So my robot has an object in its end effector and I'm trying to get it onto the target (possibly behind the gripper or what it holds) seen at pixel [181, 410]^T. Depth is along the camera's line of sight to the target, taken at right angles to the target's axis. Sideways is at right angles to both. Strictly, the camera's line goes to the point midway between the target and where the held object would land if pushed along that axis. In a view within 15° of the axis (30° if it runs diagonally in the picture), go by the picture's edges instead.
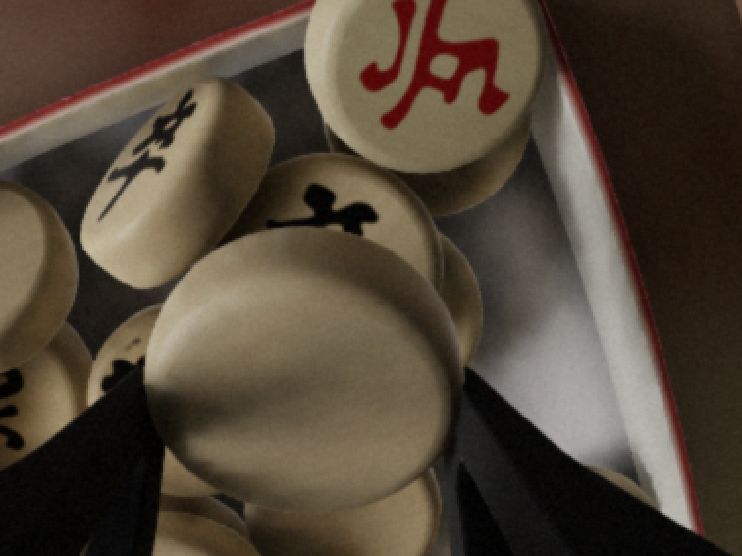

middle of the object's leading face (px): (307, 348)
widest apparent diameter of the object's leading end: 283 px
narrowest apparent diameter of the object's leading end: 226 px
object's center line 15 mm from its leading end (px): (301, 412)
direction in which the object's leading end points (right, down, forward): [0.09, -0.44, 0.90]
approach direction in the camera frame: [0.06, -0.04, 1.00]
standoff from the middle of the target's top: 44.6 mm
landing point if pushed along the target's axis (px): (312, 299)
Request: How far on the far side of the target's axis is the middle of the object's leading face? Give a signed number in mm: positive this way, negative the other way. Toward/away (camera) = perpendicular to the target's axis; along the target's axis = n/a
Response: -34.5
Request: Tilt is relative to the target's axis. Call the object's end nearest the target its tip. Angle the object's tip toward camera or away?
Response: away
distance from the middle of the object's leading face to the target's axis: 38.3 mm
